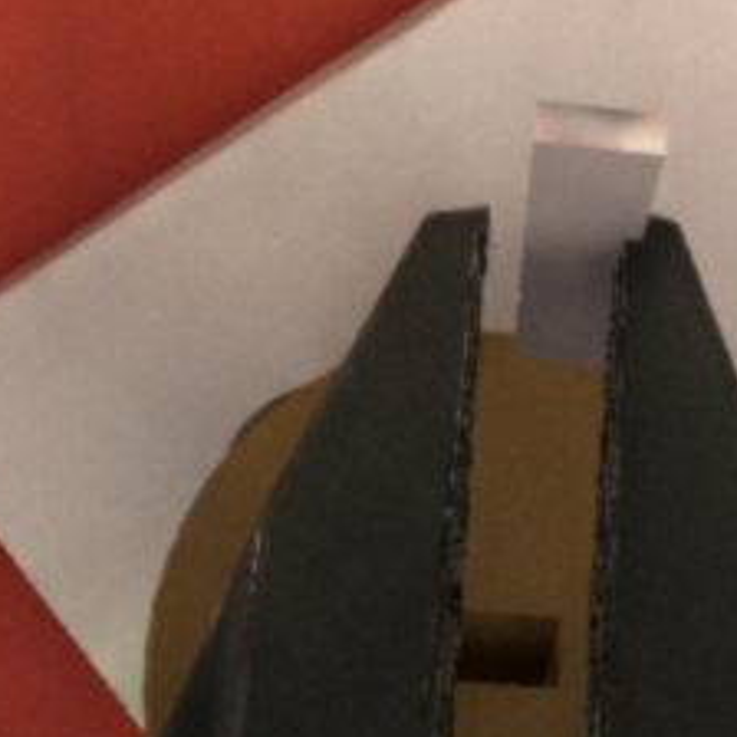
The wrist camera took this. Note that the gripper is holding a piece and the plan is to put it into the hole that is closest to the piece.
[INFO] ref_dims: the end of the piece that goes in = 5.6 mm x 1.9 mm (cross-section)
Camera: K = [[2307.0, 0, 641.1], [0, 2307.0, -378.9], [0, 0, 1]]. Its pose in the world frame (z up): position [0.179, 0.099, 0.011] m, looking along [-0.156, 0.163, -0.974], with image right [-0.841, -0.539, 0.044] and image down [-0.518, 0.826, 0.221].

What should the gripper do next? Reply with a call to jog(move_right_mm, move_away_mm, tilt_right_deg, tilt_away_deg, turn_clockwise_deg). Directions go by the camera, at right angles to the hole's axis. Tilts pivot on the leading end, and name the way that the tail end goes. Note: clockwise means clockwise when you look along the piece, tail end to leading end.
jog(0.2, -4.1, 0, 9, -1)
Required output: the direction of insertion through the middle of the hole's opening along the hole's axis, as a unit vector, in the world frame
[-0.36, 0.76, -0.54]
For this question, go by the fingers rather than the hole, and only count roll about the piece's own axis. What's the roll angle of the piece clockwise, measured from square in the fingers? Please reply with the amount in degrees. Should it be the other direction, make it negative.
1
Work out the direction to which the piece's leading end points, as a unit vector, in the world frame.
[-0.35, 0.66, -0.67]
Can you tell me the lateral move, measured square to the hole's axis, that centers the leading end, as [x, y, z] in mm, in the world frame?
[-0.5, 2.2, 3.4]
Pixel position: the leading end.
[564, 350]
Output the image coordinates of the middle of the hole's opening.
[497, 648]
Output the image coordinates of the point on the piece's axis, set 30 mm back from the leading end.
[609, 136]
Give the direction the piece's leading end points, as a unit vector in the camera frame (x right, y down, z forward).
[-0.09, 0.58, 0.81]
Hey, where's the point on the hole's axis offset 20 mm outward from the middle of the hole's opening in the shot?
[528, 516]
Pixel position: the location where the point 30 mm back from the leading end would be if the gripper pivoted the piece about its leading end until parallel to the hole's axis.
[636, 43]
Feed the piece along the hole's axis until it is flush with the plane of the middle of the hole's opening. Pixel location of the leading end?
[510, 584]
